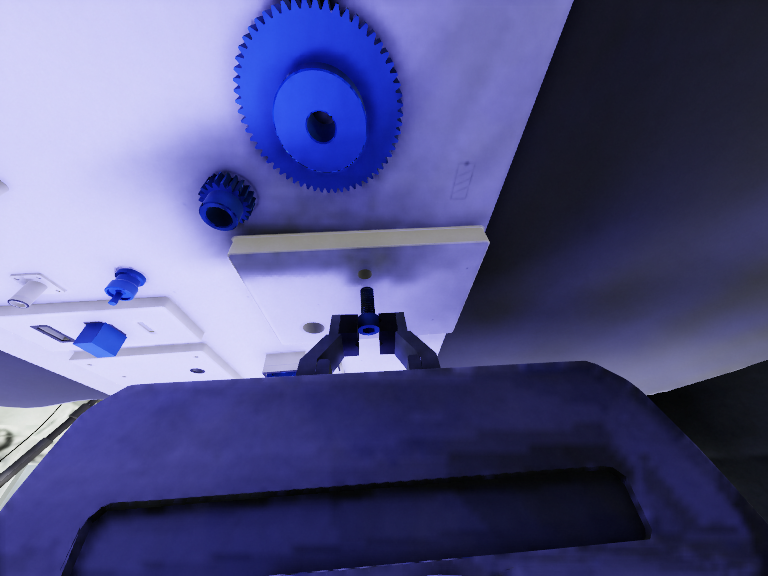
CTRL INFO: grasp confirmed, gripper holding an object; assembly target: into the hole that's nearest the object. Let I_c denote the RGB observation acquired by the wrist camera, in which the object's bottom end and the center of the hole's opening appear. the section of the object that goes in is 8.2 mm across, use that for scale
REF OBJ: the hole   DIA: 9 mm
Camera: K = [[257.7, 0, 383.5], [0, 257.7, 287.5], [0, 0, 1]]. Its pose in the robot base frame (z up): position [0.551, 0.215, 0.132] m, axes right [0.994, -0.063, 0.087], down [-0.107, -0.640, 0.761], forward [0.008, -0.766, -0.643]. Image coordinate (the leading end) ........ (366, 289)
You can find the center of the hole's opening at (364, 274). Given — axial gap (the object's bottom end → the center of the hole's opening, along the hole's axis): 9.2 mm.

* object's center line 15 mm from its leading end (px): (367, 310)
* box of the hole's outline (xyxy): [357, 269, 371, 279]
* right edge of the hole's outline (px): (372, 274)
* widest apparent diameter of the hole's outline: 14 px
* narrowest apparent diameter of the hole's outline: 10 px
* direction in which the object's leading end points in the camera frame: [-0.07, -0.81, 0.58]
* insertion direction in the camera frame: [-0.09, -0.76, 0.64]
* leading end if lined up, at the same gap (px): (365, 285)
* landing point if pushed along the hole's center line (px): (366, 279)
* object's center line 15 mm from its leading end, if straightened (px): (367, 309)

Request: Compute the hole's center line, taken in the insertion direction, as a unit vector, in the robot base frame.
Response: [0.00, 0.00, -1.00]

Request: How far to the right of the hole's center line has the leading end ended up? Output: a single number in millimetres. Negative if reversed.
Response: 0.7

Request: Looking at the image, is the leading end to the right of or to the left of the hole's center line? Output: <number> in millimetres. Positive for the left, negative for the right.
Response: -0.7

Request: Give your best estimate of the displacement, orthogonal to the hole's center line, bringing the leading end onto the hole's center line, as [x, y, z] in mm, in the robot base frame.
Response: [-0.3, 4.4, 0.0]

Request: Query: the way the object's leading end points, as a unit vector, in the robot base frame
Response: [0.02, 0.07, -1.00]

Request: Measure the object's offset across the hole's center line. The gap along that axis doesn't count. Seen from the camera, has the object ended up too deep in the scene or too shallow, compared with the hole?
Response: Too deep

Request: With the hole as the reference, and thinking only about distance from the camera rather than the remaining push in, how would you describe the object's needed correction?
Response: Closer to the camera
